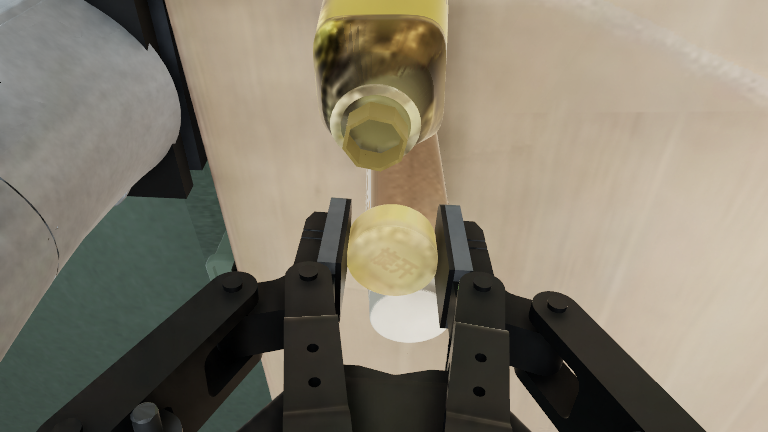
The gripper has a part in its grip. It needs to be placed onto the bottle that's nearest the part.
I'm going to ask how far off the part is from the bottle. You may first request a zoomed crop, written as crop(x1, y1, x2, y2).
crop(290, 80, 530, 320)
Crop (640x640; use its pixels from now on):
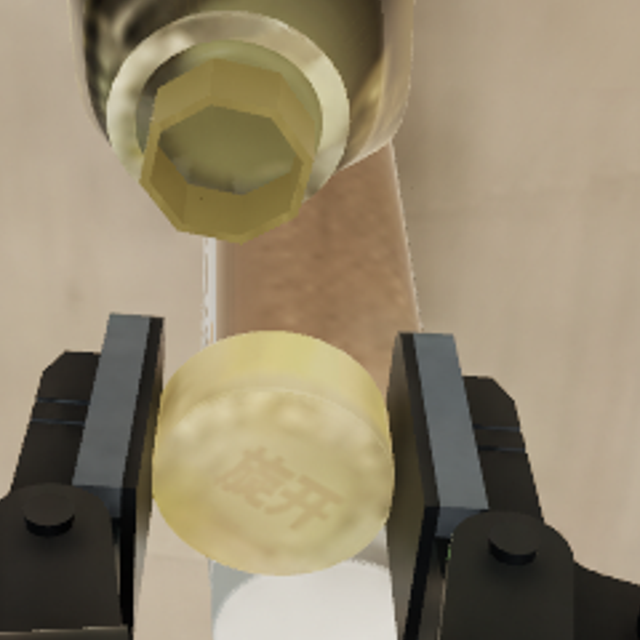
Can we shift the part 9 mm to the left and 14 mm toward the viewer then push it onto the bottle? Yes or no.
No. Swing the part's back end 6 degrees away from the viewer, pivoting on its leading end. Then make that move, and push it straight on.
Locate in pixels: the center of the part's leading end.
(271, 422)
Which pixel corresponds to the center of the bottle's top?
(225, 172)
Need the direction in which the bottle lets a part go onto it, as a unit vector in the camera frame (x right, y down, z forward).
[0.04, -0.65, 0.76]
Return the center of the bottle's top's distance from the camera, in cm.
20.9 cm
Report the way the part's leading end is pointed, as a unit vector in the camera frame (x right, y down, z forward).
[0.04, -0.56, 0.83]
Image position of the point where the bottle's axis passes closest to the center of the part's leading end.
(209, 335)
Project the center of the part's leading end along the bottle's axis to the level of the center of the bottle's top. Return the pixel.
(279, 256)
